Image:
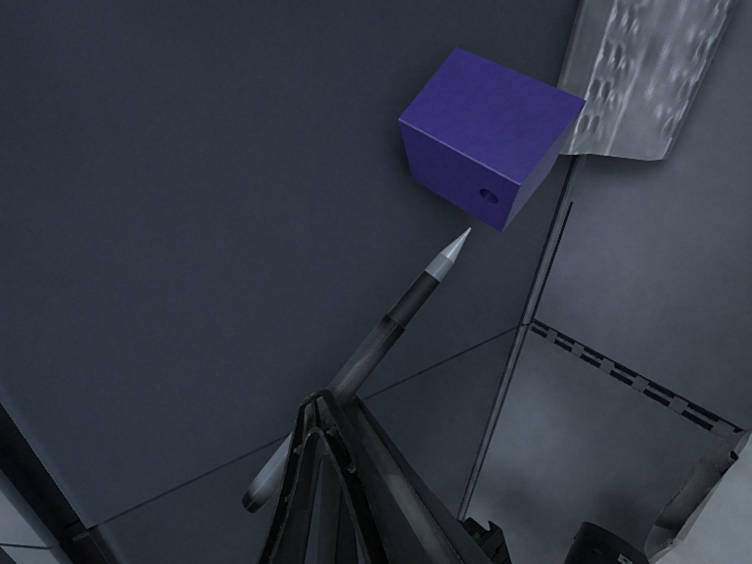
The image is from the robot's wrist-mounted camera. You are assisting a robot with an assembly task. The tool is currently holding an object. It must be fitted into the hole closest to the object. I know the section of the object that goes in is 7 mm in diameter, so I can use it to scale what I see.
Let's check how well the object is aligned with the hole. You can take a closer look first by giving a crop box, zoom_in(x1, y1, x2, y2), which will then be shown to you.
zoom_in(380, 160, 540, 320)
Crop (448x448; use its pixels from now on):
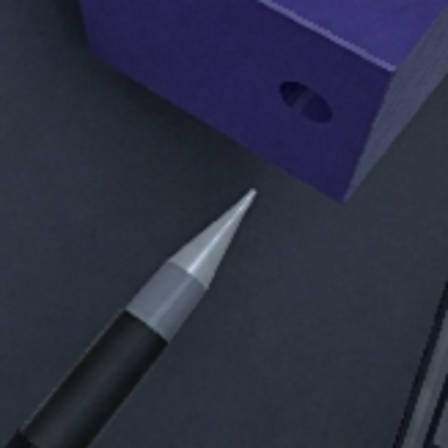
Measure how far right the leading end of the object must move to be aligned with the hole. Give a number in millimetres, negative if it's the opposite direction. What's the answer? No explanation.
-2.0
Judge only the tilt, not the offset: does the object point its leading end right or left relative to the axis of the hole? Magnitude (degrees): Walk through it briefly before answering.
Leading end at x=254, y=191
30 mm back along its center line: x=117, y=361
If it were straight, that would be at x=119, y=361
The difference has a component of 1.6 px left
At about 7.35 px/mm, that's 1.6 / 7.35 = 0.2 mm
Its rear end leans asin(0.2 / 30) = 0° that way
Answer: 0°
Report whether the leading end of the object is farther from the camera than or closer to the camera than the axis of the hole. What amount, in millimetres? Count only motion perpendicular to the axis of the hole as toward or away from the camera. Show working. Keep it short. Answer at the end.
Leading end at x=254, y=191, hole at x=305, y=102
Gap along the axis ≈ 17.2 mm
Pushed straight in, it lands at x=330, y=94
Its miss has a component of 21.1 px closer to the camera
Scale that way ≈ 3.3 px/mm
Offset = 21.1 / 3.3 = 6.4 mm
Answer: Closer, 6.4 mm
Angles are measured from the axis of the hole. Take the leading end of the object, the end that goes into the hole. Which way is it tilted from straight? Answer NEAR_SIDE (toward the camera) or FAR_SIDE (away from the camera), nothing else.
NEAR_SIDE
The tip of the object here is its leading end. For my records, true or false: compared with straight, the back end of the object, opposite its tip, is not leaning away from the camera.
False
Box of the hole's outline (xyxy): [279, 81, 332, 123]
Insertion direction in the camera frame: [0.62, -0.78, 0.03]
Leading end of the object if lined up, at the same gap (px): x=232, y=194
